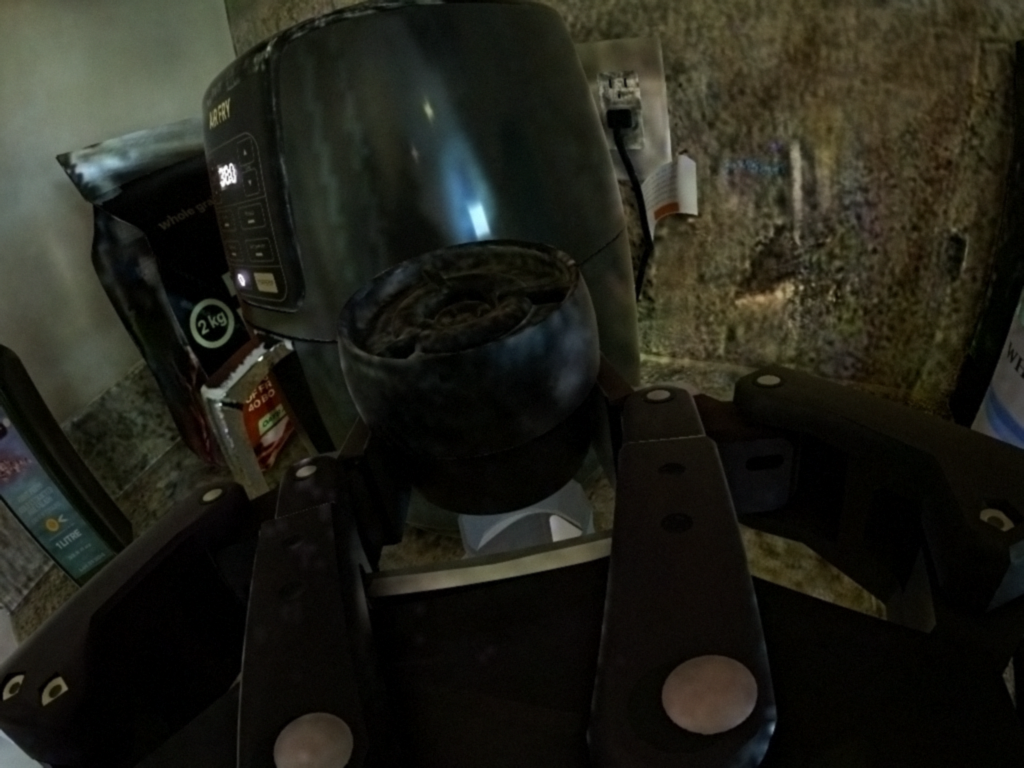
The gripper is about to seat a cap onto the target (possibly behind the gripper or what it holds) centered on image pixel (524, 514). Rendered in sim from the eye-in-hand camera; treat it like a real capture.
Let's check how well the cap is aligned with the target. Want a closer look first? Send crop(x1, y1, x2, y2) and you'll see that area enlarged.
crop(180, 178, 770, 768)
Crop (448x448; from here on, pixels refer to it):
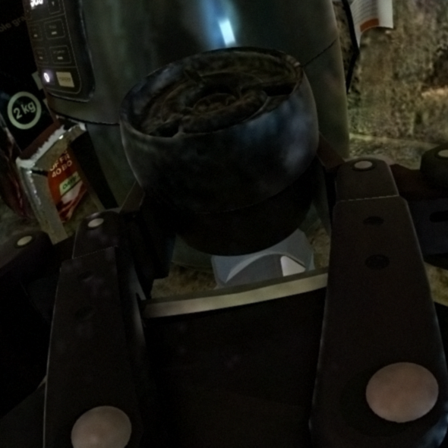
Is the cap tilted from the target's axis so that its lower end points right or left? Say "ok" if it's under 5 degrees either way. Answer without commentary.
ok
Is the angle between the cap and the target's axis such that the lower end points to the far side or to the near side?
Far side
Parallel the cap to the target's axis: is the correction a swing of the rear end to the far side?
Yes
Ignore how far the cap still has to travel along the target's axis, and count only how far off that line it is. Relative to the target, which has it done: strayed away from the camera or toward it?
toward
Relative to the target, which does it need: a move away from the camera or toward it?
away
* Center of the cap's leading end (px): (240, 199)
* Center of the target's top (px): (261, 255)
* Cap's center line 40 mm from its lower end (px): (211, 89)
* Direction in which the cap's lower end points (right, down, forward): [0.16, 0.78, 0.61]
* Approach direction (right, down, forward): [0.16, 0.81, 0.56]
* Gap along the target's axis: 35.1 mm
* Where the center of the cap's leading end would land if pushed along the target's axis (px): (256, 266)
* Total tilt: 3 degrees
